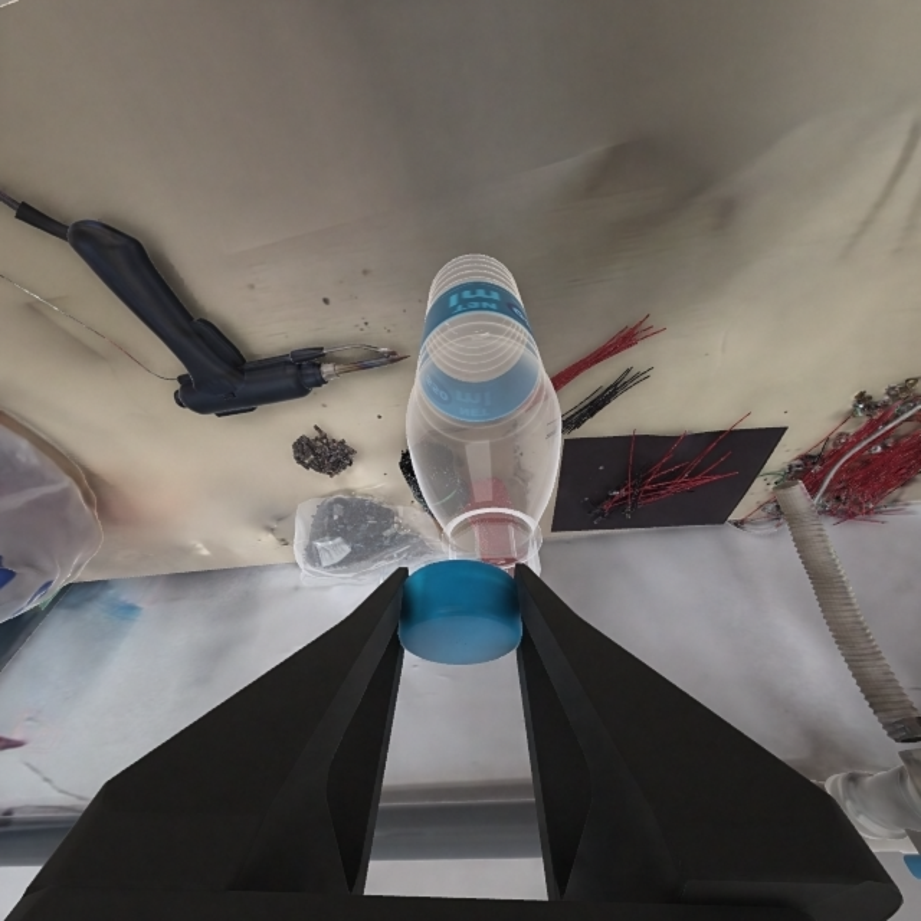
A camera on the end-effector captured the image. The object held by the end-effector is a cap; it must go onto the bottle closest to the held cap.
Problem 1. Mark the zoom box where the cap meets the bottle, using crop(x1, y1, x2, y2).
crop(320, 440, 620, 740)
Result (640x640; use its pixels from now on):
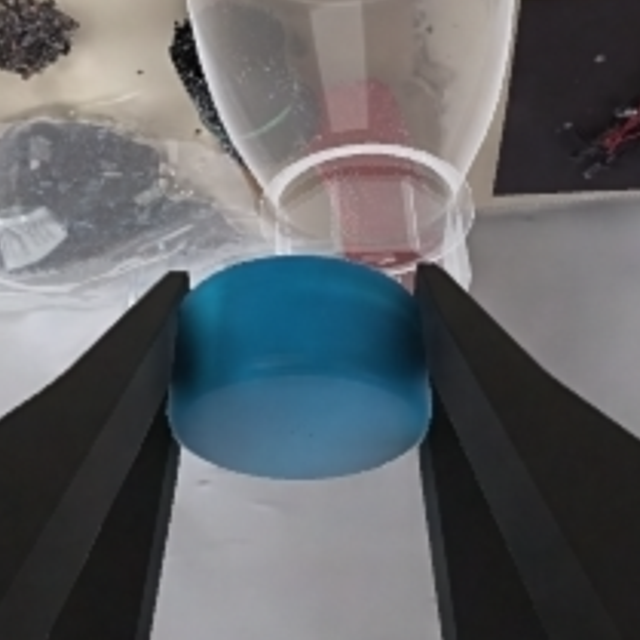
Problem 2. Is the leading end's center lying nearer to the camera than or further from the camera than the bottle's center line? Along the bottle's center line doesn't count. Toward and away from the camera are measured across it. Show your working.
Leading end at (299, 323), bottle at (371, 298)
Gap along the axis ≈ 2.1 mm
Pushed straight on, it lands at (299, 308)
Its miss has a component of 8.2 px further from the camera
Scale that way ≈ 3.81 px/mm
Offset = 8.2 / 3.81 = 2.2 mm
=> further
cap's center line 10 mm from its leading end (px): (299, 397)
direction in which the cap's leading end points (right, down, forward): [0.00, -0.66, 0.75]
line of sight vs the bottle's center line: 61°
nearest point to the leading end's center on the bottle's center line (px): (372, 313)
